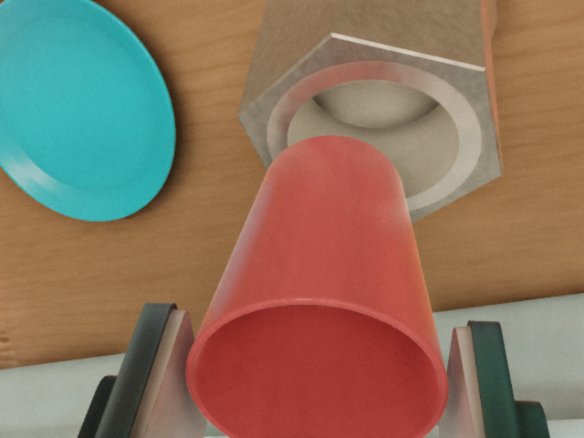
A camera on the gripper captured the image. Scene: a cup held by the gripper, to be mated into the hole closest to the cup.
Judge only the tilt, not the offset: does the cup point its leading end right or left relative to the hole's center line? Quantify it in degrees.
Left, 1.3°
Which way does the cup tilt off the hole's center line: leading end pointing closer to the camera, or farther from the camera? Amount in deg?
Farther, 13.1°
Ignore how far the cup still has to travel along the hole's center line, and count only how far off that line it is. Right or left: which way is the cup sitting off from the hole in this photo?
left
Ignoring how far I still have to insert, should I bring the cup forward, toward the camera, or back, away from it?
I should bring it forward.
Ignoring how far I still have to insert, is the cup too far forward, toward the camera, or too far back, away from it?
It's too far back.
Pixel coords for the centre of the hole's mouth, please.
x=371, y=147
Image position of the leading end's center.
x=332, y=195
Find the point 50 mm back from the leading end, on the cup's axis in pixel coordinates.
x=316, y=375
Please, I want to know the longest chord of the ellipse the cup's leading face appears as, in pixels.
141 px
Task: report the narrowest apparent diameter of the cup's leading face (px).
113 px
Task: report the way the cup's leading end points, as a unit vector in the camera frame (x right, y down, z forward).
[0.10, -0.62, 0.78]
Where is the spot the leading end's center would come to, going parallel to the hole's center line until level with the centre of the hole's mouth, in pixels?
x=336, y=163
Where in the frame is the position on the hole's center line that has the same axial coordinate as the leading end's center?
x=369, y=178
